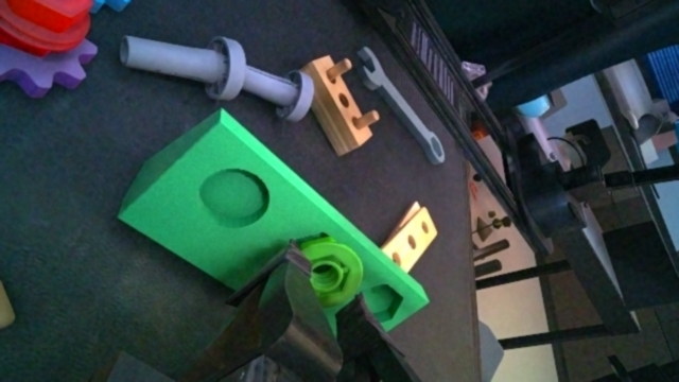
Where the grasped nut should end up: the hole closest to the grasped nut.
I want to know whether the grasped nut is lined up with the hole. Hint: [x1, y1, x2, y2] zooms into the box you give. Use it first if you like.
[250, 200, 390, 340]
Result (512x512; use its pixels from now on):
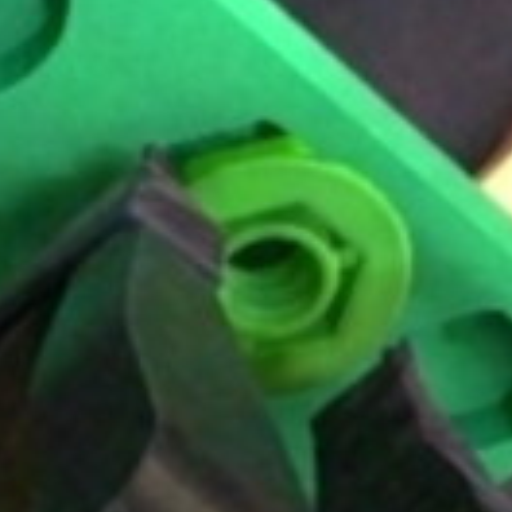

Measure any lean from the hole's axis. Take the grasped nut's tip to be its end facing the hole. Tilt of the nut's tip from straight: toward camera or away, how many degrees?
Away, 8°

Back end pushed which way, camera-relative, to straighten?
Away from the camera.

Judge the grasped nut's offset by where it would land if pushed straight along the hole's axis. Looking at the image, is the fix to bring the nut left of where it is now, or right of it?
The fix is to bring it left.

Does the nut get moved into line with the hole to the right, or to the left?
left

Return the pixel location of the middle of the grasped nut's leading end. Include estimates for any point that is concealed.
[256, 226]

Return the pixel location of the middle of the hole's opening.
[228, 220]

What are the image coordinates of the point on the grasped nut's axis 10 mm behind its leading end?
[267, 272]

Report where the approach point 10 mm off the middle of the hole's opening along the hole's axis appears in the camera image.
[239, 274]

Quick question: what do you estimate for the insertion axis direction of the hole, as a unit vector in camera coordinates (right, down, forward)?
[-0.19, -0.52, 0.83]

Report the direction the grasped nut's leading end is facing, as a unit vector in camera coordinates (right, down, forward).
[-0.17, -0.40, 0.90]

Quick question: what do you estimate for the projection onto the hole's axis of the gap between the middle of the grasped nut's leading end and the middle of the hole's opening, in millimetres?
2

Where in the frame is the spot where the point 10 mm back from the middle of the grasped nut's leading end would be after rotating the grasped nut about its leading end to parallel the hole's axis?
[269, 281]
